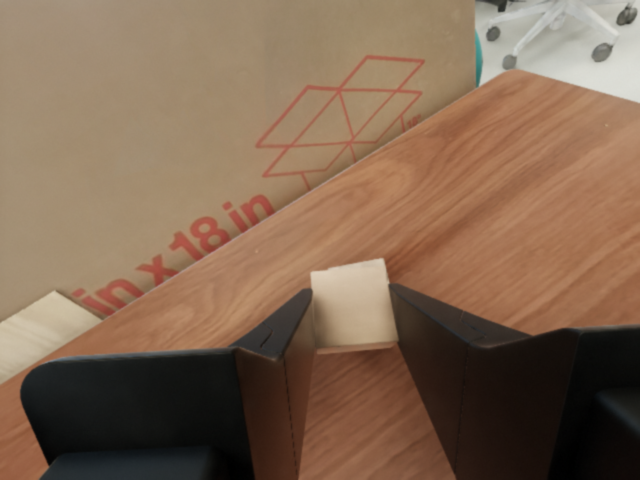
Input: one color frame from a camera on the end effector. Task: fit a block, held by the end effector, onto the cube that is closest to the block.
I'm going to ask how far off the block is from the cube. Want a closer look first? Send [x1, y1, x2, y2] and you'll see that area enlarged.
[280, 220, 530, 470]
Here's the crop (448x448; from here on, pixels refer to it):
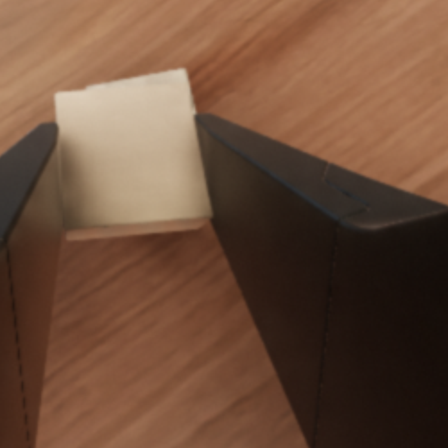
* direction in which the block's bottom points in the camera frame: [0.03, 0.49, 0.87]
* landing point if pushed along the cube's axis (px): [132, 184]

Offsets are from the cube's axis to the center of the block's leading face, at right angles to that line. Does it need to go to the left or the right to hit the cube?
right

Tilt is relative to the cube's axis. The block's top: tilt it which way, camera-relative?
Away from the camera.

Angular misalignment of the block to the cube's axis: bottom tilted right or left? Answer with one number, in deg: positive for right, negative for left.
-11
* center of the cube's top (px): [141, 123]
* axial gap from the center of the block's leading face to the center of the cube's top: 10.4 mm
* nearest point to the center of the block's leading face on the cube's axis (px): [135, 105]

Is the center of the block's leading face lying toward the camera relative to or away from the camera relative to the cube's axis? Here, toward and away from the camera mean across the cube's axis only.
toward

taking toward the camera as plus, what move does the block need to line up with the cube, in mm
-14.2 mm

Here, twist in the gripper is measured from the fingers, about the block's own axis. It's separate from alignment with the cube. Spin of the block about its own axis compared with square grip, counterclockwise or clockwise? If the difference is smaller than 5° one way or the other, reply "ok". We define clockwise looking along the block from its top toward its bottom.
ok
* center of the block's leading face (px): [124, 169]
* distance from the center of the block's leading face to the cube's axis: 16.4 mm
